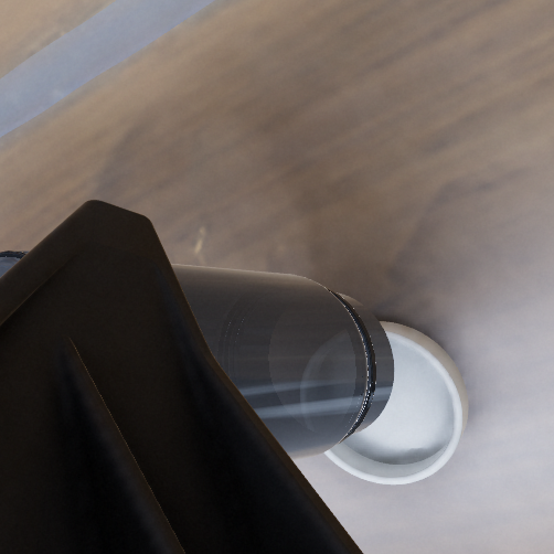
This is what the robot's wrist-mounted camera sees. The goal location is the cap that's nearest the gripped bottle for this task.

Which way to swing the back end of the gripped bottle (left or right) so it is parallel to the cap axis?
right

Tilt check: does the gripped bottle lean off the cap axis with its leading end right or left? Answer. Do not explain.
right
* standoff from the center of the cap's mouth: 17.1 mm
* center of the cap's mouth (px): (376, 407)

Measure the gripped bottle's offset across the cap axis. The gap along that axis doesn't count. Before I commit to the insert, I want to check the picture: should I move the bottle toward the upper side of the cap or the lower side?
Move it toward the lower side in the picture.

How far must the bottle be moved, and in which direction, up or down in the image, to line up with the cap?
13.1 mm down
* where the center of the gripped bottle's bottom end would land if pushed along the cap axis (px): (347, 346)

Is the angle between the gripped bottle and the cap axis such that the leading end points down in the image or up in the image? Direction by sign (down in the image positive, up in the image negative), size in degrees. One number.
9

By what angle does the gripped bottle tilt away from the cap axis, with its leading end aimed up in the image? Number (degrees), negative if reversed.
-9
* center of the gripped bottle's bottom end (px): (327, 362)
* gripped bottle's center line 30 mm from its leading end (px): (238, 365)
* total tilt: 20 deg
